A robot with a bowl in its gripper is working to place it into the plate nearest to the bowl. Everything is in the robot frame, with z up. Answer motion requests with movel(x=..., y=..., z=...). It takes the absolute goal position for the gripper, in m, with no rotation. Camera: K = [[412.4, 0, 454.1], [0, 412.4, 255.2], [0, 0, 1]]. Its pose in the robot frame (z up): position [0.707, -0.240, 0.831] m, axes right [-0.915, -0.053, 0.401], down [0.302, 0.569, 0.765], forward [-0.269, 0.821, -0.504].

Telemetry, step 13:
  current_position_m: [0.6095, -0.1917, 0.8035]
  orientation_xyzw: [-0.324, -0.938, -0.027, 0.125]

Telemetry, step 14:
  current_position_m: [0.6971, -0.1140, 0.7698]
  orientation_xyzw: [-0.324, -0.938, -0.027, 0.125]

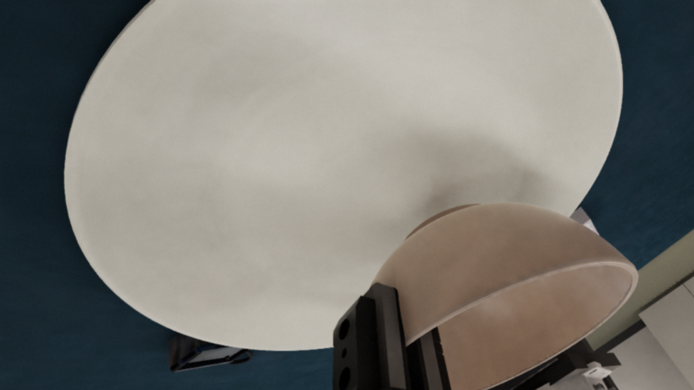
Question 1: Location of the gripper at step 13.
[0.6095, -0.1917, 0.8035]

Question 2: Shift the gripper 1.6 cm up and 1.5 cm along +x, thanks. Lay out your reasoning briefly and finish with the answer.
Now at [0.6971, -0.1140, 0.7698]
Move by [0.0150, 0.0000, 0.0160]
x: 0.6971 + 0.0150 = 0.7121
y: -0.1140 + 0.0000 = -0.1140
z: 0.7698 + 0.0160 = 0.7858
Answer: movel(x=0.7121, y=-0.1140, z=0.7858)

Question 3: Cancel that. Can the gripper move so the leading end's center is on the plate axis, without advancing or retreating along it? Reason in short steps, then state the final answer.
Now at [0.6971, -0.1140, 0.7698]
Move by [0.0225, -0.0225, 0.0000]
x: 0.6971 + 0.0225 = 0.7196
y: -0.1140 - 0.0225 = -0.1365
z: 0.7698 + 0.0000 = 0.7698
Answer: movel(x=0.7196, y=-0.1365, z=0.7698)

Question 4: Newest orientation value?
[-0.324, -0.938, -0.027, 0.125]
